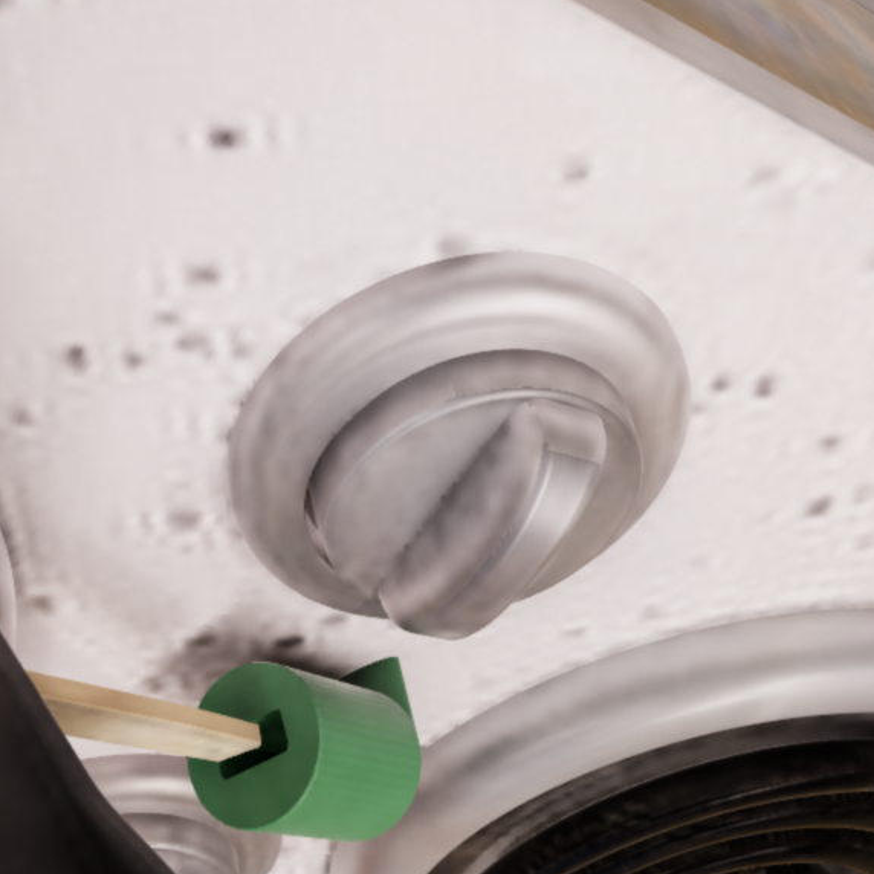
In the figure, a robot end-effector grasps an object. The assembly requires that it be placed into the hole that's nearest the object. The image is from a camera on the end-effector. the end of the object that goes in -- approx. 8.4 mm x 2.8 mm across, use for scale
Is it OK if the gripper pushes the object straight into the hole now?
No. Turn the object 5 degrees counterclockwise, as seen from its tail end. Then push it straight in.
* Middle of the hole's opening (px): (250, 745)
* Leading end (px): (237, 743)
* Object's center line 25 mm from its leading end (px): (96, 715)
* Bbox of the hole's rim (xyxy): [213, 707, 290, 781]
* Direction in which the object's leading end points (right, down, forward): [0.62, 0.16, 0.77]
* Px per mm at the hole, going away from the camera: 6.1
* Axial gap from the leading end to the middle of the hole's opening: 2.9 mm
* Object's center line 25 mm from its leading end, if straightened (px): (95, 716)
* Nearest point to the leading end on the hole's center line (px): (236, 742)
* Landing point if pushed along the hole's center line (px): (251, 746)
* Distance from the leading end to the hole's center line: 0.3 mm
